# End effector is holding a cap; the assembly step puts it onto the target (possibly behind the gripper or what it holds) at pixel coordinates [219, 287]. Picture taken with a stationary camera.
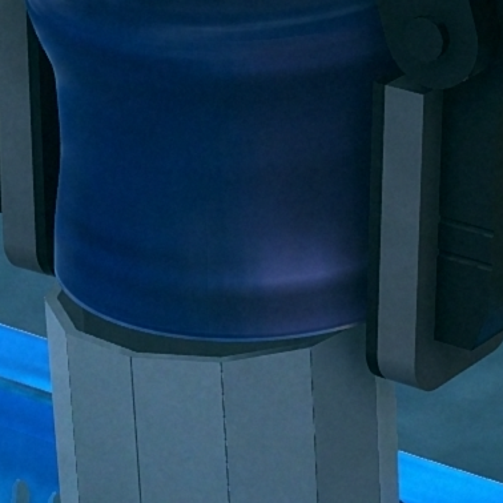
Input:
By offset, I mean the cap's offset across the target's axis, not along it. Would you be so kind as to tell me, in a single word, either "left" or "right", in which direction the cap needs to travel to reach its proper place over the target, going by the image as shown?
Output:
left
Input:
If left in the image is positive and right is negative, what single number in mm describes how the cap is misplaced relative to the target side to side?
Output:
-4.1 mm
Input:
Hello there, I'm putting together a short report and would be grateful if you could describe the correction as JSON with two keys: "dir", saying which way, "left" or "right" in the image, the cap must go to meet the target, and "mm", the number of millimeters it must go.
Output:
{"dir": "left", "mm": 4.1}
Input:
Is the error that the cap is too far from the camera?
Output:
Yes
